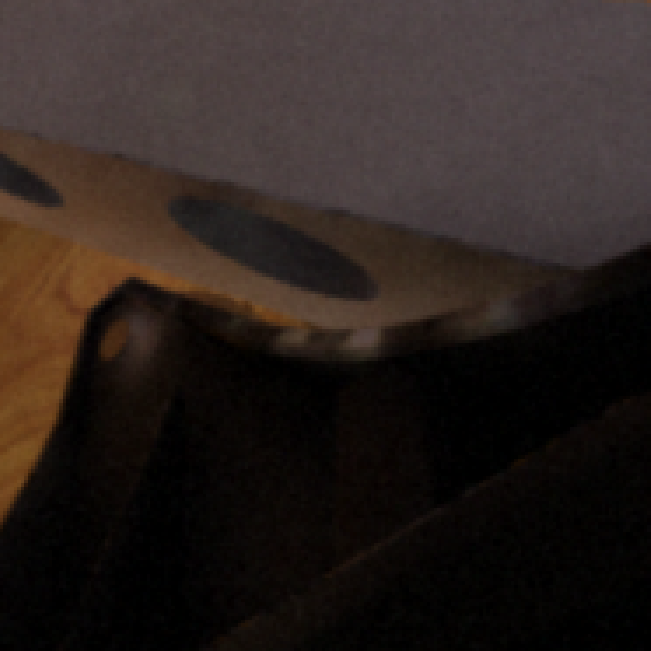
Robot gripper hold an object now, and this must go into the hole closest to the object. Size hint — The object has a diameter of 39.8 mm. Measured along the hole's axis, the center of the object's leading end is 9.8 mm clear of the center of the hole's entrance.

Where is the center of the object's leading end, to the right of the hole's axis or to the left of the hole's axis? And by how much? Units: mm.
Left, 0.5 mm

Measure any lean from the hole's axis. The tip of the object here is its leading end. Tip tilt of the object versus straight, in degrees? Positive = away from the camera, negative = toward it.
-4°

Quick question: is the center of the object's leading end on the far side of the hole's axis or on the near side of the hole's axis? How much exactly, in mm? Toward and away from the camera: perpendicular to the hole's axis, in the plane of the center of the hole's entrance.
Can't tell exactly from this view: probably between 2.0 mm to the near side and 10.0 mm to the far side. I'd look again from closer, or from another side.
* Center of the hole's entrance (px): (269,250)
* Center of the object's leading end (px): (246,305)
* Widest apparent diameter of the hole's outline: 231 px
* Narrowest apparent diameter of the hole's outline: 55 px
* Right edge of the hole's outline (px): (378,296)
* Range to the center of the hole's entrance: 15.1 cm
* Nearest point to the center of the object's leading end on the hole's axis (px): (250,303)
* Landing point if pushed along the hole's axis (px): (265,254)
